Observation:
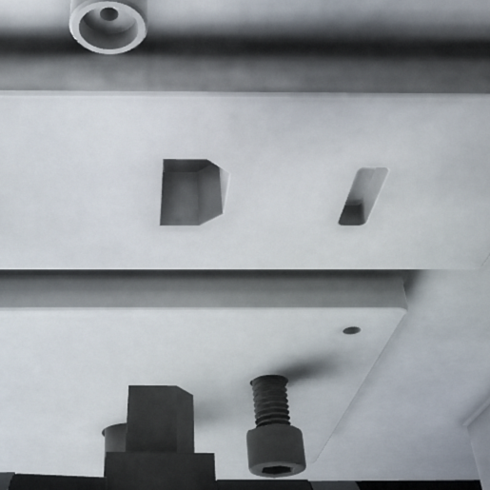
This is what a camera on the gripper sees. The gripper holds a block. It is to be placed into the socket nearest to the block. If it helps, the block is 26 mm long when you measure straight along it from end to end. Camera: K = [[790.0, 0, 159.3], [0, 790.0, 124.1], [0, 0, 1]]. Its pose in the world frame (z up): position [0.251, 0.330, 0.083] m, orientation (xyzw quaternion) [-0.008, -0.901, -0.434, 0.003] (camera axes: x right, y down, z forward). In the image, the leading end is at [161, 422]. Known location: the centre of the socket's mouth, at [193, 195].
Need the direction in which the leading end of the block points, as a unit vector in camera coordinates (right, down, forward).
[0.01, -0.61, 0.79]

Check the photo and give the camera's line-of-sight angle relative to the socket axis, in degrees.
57

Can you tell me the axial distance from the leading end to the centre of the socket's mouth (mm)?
34

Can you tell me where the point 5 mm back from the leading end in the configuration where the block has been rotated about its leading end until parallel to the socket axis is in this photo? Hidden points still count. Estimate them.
[161, 462]

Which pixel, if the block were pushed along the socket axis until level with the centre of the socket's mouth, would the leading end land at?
[158, 201]

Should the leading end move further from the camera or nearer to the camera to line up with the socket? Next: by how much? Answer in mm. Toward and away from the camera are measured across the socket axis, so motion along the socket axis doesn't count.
2 mm nearer

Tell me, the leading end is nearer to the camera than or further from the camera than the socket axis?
Further

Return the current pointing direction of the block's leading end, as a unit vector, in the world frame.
[-0.02, 0.23, -0.97]

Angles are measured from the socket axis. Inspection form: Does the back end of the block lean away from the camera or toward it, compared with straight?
The back end leans 14° toward the camera.

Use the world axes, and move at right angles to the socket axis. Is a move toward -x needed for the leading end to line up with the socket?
Yes

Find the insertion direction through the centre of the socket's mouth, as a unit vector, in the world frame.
[0.00, 0.00, -1.00]

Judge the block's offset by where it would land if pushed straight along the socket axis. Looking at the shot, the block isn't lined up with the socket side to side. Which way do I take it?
Right

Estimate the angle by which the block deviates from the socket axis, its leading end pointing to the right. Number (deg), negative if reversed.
+1

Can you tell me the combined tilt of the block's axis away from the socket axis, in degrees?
14
